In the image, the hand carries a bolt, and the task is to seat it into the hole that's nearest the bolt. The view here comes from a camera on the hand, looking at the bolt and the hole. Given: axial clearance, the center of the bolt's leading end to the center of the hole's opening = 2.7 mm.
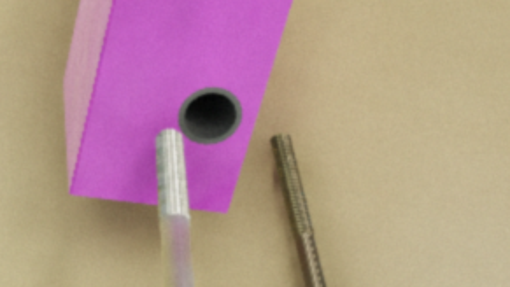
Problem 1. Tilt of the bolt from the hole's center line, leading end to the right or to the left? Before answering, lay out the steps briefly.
Leading end at x=169, y=138
30 mm back along its center line: x=176, y=250
If it were straight, that would be at x=196, y=245
The difference has a component of 20.2 px to the left
At about 6.99 px/mm, that's 20.2 / 6.99 = 2.9 mm
Its rear end leans asin(2.9 / 30) = 6° that way, so its leading end points to the right
So: right

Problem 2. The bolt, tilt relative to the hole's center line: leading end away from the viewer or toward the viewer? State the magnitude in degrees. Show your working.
Leading end at x=169, y=138
30 mm back along its center line: x=176, y=250
If it were straight, that would be at x=196, y=245
The difference has a component of 0.1 px toward the viewer
At about 5.59 px/mm, that's 0.1 / 5.59 = 0.0 mm
Its rear end leans asin(0.0 / 30) = 0° that way
So: 0°

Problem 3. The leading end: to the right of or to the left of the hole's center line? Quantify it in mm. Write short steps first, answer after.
Leading end at x=169, y=138, hole at x=210, y=116
Gap along the axis ≈ 2.7 mm
Pushed straight in, it lands at x=167, y=130
Its miss has a component of 45.5 px to the left
Scale that way ≈ 5.68 px/mm
Offset = 45.5 / 5.68 = 8.0 mm
So: 8.0 mm left
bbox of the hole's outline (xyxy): [184, 92, 236, 139]
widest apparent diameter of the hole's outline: 53 px
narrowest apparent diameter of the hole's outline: 45 px
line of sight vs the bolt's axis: 32°
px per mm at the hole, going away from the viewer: 4.9
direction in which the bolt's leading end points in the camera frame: [-0.06, -0.44, 0.90]
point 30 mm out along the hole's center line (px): x=245, y=216
